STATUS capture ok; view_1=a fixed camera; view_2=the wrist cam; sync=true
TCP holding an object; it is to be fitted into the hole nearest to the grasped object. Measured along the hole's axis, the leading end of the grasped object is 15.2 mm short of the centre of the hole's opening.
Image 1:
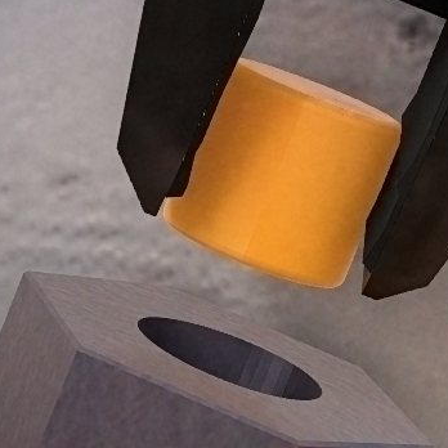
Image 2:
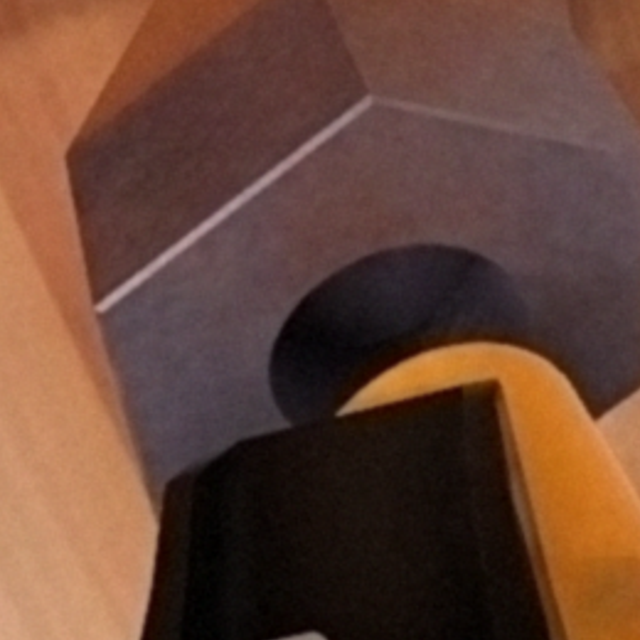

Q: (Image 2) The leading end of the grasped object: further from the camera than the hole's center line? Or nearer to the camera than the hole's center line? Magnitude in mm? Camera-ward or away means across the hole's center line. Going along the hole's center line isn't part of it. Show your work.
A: Image 2: leading end at (443, 446), hole at (403, 349)
Image 1: leading end at (250, 253), hole at (230, 357)
Let g be the gap along the axis, d the offset away from image 2's camera, and s the offset to the right in image 2
s ≈ 0.1 mm
In image 2 it looks 9.4 mm out along the axis: 0.75 g + 0.67 d = 9.4
In image 1 it looks -2.8 mm across the axis (right is positive): 1.0 d - 0.06 s = -2.8
Solving: g = 15.0 mm, d = -2.8 mm
Final answer: nearer, 2.8 mm
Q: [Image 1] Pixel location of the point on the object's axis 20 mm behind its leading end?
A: (302, 122)
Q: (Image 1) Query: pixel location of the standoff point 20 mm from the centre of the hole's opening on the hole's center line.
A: (282, 229)
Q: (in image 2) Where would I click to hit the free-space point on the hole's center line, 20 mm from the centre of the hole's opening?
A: (467, 505)
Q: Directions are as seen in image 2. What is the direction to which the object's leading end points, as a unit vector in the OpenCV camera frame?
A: [-0.34, -0.53, 0.78]
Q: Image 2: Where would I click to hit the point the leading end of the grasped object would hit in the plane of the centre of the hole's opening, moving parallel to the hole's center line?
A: (396, 331)
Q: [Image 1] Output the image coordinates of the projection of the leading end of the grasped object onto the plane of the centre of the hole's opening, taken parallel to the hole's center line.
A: (211, 350)
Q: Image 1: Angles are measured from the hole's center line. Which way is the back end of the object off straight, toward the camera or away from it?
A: Away from the camera, by 3°.
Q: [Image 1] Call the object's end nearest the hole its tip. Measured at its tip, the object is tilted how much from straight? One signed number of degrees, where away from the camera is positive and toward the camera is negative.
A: -3°
